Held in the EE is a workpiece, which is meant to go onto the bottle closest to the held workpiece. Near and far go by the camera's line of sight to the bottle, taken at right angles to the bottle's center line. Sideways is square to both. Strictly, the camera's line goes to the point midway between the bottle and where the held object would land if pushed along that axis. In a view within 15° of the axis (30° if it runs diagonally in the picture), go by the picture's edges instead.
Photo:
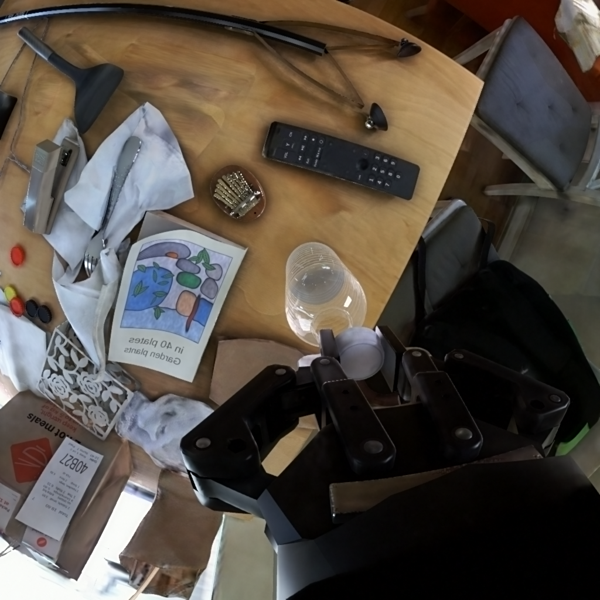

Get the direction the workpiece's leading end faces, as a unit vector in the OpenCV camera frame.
[-0.02, -0.46, 0.89]
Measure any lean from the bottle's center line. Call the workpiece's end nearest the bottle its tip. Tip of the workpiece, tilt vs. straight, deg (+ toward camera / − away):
8°
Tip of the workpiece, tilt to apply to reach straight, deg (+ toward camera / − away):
-8°
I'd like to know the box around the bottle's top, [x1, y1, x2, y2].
[311, 307, 353, 345]
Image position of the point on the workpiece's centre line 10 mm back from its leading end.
[359, 359]
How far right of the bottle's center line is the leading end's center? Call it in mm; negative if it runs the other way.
8.4
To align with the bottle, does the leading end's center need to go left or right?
Left
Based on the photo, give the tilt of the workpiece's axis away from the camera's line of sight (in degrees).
38 degrees
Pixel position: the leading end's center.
[355, 348]
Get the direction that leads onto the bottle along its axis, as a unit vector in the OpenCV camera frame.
[-0.03, -0.32, 0.95]
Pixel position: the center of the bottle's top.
[332, 327]
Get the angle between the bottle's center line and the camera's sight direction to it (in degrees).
25 degrees
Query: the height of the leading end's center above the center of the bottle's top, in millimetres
35.6 mm
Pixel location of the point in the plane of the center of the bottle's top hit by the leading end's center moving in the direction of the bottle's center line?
[344, 323]
